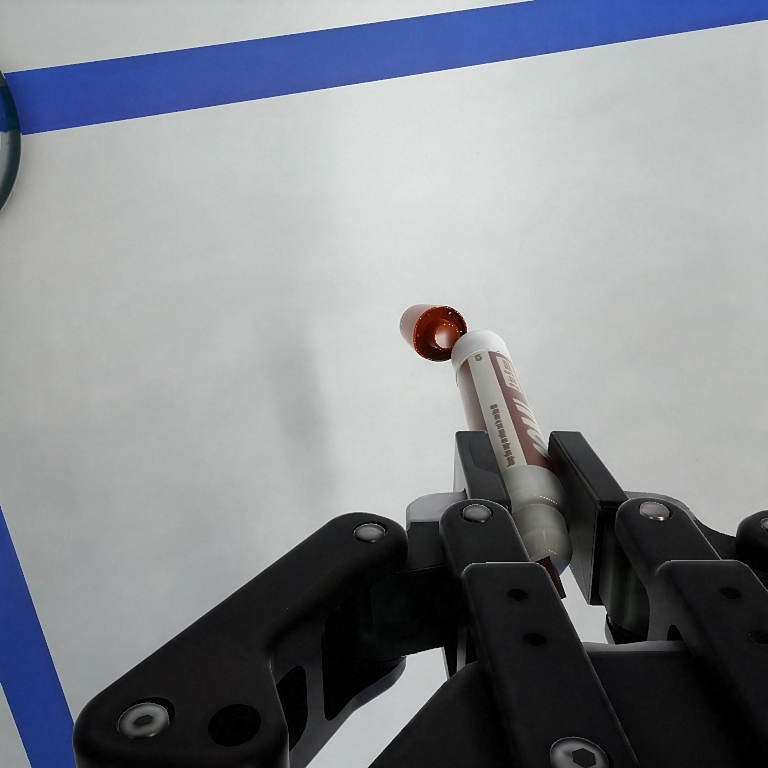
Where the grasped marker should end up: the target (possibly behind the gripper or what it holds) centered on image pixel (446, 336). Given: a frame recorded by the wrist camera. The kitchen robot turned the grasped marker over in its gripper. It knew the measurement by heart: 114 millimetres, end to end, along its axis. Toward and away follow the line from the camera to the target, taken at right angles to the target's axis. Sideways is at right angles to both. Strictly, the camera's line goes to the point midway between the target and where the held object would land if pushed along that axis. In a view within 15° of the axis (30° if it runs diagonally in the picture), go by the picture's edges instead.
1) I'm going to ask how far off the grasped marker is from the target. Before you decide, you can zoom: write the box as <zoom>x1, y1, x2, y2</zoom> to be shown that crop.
<zoom>410, 290, 570, 450</zoom>
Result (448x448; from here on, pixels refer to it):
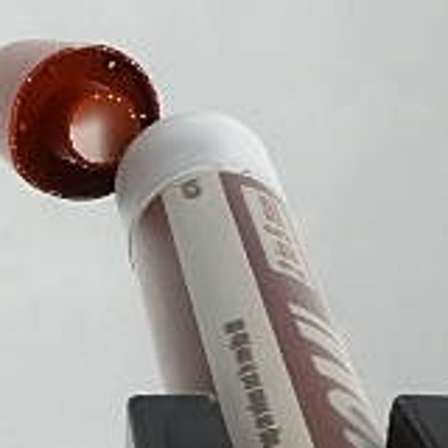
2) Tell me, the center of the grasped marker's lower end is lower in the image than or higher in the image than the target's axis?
Lower
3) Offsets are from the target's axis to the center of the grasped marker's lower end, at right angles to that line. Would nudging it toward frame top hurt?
No
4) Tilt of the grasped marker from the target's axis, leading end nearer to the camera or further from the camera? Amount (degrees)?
Further, 8°
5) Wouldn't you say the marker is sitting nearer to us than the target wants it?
No
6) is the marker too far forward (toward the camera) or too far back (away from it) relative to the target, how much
too far back, 11 mm
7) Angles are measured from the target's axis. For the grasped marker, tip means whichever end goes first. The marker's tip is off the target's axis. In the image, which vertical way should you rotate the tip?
Down
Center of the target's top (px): (102, 130)
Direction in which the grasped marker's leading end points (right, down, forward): [-0.01, -0.42, 0.91]
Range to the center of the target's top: 23.7 cm
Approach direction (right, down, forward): [-0.26, -0.20, 0.94]
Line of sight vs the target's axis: 21°
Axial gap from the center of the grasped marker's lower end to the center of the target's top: 3 mm
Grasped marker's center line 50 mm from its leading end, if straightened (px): (403, 274)
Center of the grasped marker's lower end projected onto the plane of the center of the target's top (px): (181, 178)
